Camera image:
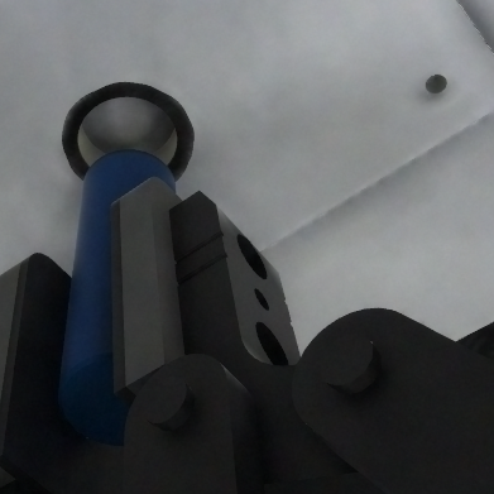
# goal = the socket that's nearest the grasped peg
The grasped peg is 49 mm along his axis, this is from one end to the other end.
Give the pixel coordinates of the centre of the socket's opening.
x=127, y=141
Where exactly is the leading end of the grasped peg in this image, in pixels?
x=129, y=188
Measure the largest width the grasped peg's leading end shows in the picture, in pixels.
93
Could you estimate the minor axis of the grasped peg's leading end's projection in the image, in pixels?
78
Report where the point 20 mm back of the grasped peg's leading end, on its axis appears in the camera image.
x=126, y=259
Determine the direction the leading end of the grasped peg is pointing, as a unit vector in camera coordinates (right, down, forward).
[0.05, -0.48, 0.87]
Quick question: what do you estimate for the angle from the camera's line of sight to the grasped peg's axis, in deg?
32
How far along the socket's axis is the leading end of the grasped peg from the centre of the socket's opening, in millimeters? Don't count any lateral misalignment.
7.1 mm
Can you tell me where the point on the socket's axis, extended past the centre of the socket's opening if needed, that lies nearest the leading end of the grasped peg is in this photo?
x=126, y=162
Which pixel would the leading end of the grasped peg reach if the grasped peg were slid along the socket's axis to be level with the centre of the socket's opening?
x=129, y=166
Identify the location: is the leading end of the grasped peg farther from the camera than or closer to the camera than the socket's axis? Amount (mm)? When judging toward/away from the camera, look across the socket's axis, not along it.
4.9 mm farther
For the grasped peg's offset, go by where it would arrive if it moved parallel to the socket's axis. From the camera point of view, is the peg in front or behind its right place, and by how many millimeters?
Behind, 4.9 mm
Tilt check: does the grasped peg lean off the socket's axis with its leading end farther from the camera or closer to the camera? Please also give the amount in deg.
0 degrees
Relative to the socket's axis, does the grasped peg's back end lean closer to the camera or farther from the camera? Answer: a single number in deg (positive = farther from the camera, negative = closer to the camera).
0
